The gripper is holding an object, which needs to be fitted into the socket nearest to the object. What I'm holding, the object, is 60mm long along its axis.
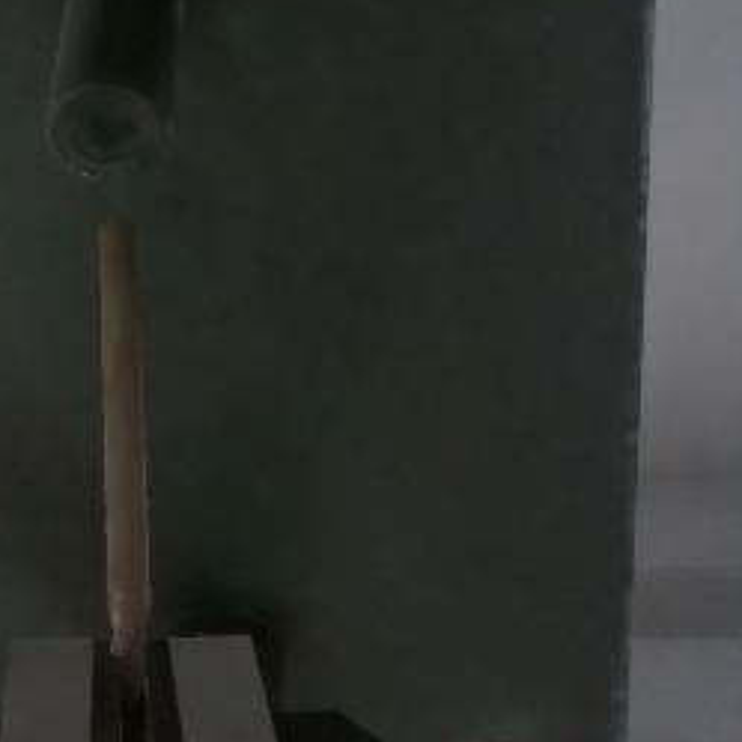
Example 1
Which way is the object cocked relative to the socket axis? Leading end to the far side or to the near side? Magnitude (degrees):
12.1° to the near side
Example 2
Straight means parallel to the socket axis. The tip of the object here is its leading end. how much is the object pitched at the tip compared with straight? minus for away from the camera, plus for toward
+12.1°
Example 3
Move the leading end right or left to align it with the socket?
left
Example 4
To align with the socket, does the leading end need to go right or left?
left
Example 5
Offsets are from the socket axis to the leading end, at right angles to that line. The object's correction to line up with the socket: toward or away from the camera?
Toward
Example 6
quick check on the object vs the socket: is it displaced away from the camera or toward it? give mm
away from the camera, 6 mm
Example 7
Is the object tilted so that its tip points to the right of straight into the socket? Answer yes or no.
no
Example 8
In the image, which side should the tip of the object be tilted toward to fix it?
Right
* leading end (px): (118, 228)
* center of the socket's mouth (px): (106, 136)
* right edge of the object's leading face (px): (137, 228)
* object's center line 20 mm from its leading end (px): (125, 495)
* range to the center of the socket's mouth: 16.3 cm
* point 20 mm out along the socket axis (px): (72, 356)
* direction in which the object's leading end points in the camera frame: [-0.01, -0.87, 0.48]
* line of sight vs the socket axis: 40.6°
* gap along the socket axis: 2 mm
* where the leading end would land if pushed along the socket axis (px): (120, 210)
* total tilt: 14.6°
